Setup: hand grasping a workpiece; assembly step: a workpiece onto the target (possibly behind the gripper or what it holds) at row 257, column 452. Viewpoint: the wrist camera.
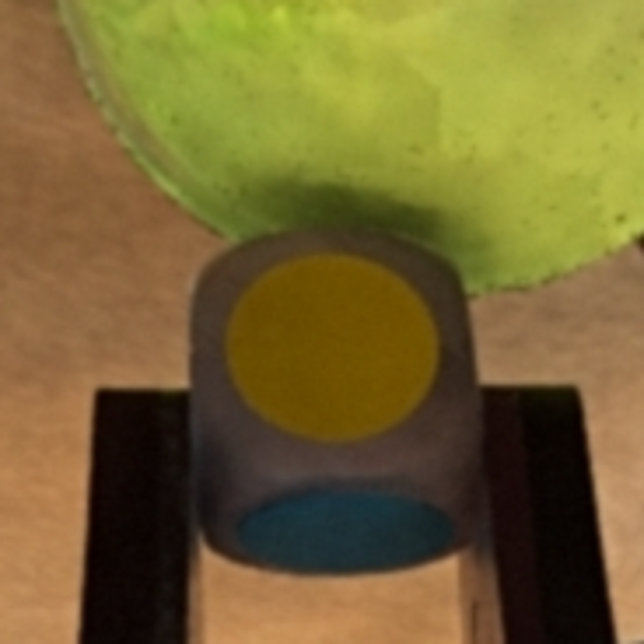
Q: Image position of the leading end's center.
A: x=325, y=285

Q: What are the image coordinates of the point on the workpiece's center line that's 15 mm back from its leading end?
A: x=333, y=474

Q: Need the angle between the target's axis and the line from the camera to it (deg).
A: 64°

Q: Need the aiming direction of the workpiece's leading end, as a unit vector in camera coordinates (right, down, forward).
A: [-0.02, -0.77, 0.63]

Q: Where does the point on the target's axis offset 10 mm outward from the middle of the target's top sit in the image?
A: x=463, y=380

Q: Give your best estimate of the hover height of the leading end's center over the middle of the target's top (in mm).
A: 2.7 mm

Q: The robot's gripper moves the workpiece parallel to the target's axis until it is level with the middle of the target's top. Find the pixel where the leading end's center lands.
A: x=324, y=253

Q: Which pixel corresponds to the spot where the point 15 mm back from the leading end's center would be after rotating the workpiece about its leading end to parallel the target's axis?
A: x=334, y=479

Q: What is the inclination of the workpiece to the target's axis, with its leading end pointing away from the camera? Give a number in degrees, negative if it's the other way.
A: 3

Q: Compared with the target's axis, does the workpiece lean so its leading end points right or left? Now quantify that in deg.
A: 0°

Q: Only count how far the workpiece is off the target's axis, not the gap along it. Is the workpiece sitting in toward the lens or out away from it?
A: in

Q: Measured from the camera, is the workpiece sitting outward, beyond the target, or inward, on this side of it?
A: Inward

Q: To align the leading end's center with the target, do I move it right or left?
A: right
